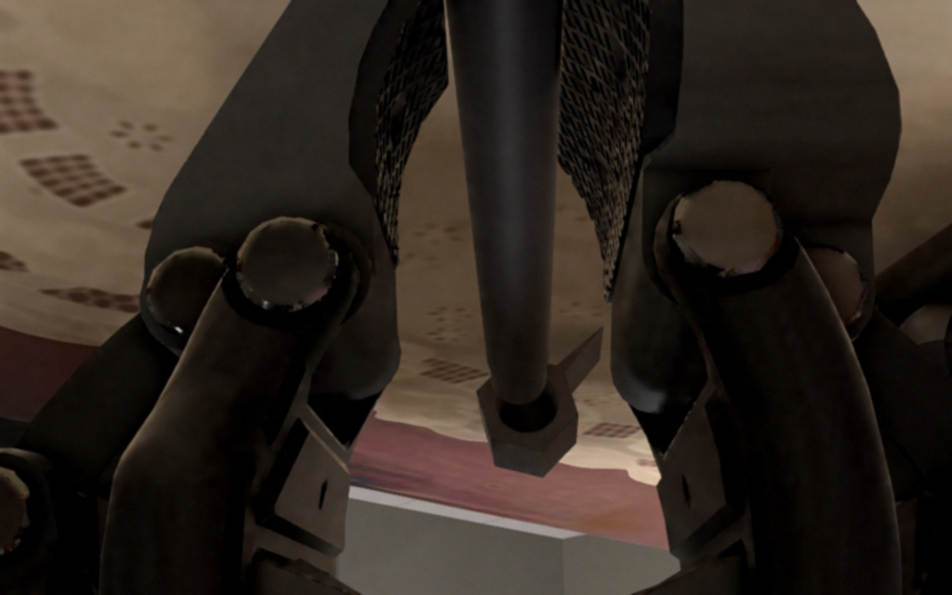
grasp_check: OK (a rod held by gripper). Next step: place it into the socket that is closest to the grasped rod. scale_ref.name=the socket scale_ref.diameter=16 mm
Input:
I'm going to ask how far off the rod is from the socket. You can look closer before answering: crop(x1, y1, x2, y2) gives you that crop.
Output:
crop(410, 270, 620, 480)
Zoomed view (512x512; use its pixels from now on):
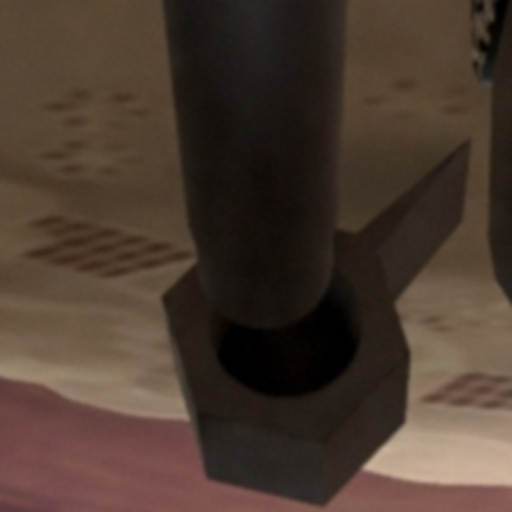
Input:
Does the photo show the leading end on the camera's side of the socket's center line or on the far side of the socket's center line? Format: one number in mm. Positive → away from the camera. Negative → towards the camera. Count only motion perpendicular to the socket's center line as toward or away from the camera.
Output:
-2.5
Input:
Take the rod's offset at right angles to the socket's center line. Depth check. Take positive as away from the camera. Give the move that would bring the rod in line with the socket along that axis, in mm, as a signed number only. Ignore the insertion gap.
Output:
+2.5
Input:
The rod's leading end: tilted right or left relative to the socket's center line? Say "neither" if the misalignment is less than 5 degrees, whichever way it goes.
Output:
neither
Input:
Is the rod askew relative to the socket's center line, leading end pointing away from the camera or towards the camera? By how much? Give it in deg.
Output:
1 degree away
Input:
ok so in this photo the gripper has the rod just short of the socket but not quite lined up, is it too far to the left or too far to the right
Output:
too far to the left
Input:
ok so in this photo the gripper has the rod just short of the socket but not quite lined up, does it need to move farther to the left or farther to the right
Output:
farther to the right
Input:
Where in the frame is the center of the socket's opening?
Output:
(285, 322)
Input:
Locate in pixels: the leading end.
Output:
(264, 266)
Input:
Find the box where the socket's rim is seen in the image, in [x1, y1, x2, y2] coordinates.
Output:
[208, 250, 361, 396]
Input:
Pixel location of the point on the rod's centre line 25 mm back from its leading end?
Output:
(261, 176)
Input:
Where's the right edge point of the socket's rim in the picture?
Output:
(362, 317)
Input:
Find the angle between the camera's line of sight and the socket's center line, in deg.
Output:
18
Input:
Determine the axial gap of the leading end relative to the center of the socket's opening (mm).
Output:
25.6
